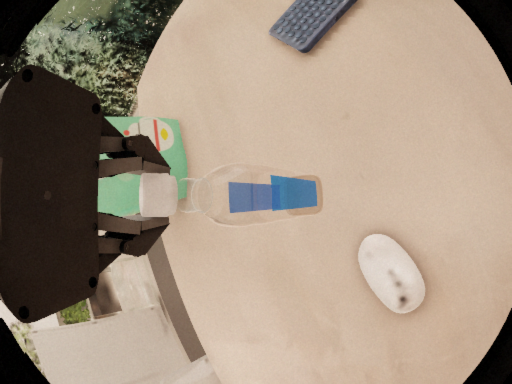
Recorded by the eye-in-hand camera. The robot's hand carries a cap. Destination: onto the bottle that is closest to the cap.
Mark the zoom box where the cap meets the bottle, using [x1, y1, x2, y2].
[110, 150, 210, 250]
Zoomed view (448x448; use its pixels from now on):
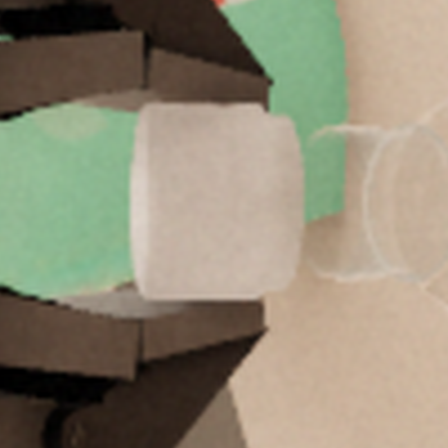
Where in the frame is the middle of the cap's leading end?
(281, 202)
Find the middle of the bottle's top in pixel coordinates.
(333, 202)
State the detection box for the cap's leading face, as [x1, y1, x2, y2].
[262, 115, 304, 289]
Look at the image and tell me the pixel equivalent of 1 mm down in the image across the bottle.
5.9
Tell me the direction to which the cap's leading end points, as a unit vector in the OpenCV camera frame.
[0.81, 0.02, 0.59]
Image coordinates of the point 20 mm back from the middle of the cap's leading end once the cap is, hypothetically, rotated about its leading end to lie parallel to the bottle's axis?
(173, 201)
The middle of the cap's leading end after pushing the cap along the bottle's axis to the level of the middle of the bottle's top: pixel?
(325, 202)
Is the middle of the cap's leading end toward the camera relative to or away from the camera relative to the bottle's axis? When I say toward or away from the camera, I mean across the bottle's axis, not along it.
Away
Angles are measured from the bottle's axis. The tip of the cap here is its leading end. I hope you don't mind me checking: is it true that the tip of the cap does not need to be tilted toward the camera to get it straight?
Yes
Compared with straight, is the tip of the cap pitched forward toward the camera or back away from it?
The tip is pitched forward toward the camera.
